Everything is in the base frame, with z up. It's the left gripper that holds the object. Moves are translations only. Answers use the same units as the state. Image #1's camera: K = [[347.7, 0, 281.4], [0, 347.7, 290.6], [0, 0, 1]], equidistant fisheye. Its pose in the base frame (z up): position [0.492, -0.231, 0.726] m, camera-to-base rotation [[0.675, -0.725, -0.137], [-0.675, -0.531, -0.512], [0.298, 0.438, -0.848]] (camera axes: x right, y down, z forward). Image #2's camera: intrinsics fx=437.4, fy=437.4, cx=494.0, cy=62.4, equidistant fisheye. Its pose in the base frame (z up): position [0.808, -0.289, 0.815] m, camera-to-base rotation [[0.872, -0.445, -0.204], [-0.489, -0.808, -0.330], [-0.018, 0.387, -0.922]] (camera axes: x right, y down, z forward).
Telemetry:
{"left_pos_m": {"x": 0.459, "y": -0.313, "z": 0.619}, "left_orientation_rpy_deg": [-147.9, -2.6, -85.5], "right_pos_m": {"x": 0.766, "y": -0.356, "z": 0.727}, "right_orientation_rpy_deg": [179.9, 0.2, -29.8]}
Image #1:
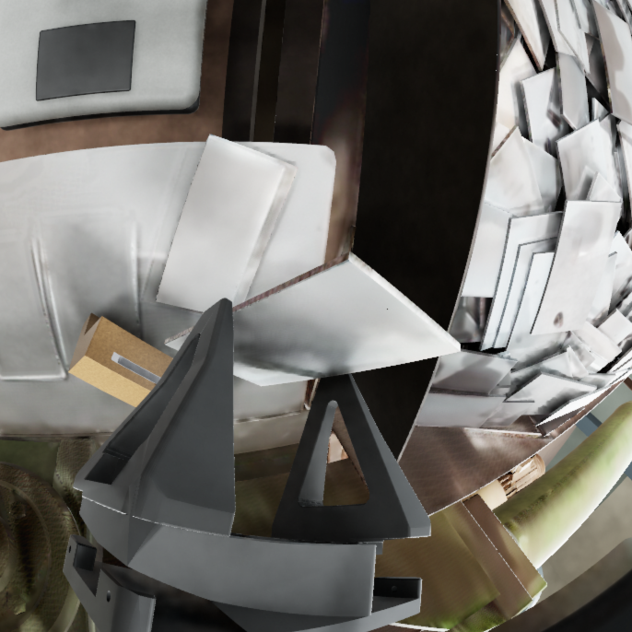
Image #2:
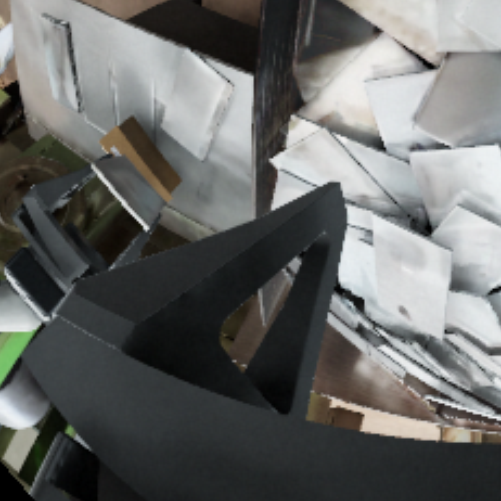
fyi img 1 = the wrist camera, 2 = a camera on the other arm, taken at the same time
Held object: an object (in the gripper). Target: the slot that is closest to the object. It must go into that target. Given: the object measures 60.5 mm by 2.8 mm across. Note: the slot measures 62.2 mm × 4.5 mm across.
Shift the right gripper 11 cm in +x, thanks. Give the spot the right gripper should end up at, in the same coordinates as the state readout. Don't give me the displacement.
{"x": 0.876, "y": -0.356, "z": 0.727}
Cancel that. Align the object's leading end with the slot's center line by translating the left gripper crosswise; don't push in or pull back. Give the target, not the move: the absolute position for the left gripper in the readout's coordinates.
{"x": 0.457, "y": -0.304, "z": 0.624}
